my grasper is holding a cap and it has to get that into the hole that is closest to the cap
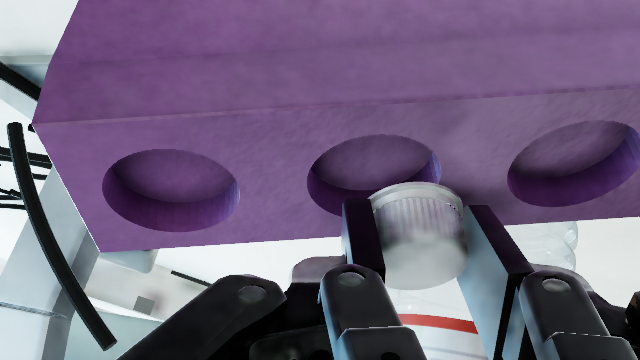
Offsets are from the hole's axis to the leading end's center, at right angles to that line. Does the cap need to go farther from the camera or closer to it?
Closer to the camera, by 15.0 mm.

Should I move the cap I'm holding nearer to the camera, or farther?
I should move it nearer.

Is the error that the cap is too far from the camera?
Yes

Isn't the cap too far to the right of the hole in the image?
Yes

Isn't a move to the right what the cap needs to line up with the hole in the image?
No

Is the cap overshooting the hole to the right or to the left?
right
